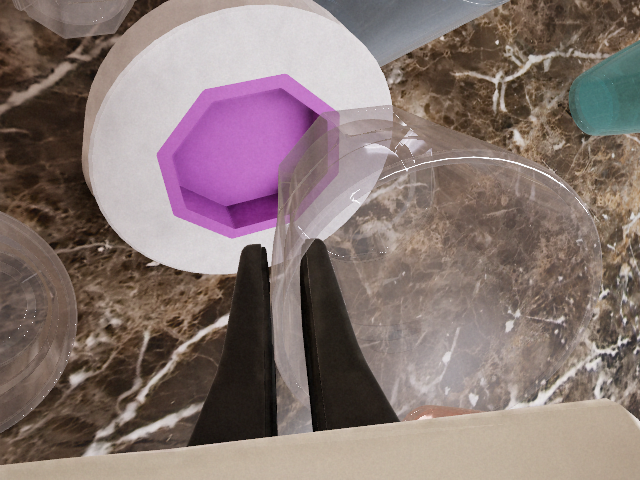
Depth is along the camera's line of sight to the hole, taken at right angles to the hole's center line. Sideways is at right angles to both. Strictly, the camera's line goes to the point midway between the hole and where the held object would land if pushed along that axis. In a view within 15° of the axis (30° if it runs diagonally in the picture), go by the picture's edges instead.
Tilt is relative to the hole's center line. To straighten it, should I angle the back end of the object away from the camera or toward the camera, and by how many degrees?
Away from the camera, 21 degrees

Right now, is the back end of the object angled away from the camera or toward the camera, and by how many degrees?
Toward the camera, 21 degrees

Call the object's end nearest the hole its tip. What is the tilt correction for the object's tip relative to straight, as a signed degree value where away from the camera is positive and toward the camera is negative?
-21°

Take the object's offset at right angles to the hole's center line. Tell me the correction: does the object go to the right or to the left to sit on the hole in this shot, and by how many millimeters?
To the left, 32 millimeters

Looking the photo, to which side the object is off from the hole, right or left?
Right

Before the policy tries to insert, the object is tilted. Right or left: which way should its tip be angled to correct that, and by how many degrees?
Left, 4 degrees

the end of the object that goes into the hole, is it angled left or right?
right
